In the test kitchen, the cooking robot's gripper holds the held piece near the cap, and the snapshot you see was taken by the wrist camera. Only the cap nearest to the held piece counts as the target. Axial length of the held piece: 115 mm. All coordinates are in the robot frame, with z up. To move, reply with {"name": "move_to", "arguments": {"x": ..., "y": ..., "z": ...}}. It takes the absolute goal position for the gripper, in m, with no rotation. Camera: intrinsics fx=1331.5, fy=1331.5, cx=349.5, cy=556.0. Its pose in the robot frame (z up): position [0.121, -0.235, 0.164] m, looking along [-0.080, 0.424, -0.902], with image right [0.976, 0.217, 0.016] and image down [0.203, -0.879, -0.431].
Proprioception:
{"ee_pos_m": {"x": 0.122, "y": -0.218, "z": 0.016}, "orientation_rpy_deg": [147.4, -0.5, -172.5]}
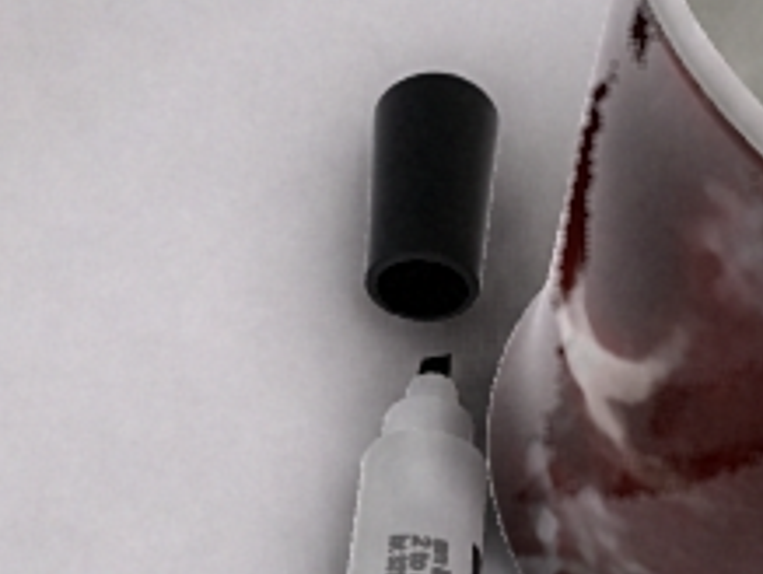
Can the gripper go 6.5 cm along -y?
{"name": "move_to", "arguments": {"x": 0.122, "y": -0.283, "z": 0.016}}
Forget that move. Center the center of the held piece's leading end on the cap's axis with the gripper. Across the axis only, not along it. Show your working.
Now at {"x": 0.122, "y": -0.218, "z": 0.016}
Move by {"x": -0.003, "y": 0.000, "z": 0.002}
x: 0.122 - 0.003 = 0.119
y: -0.218 + 0.000 = -0.218
z: 0.016 + 0.002 = 0.018
Answer: {"name": "move_to", "arguments": {"x": 0.119, "y": -0.218, "z": 0.018}}
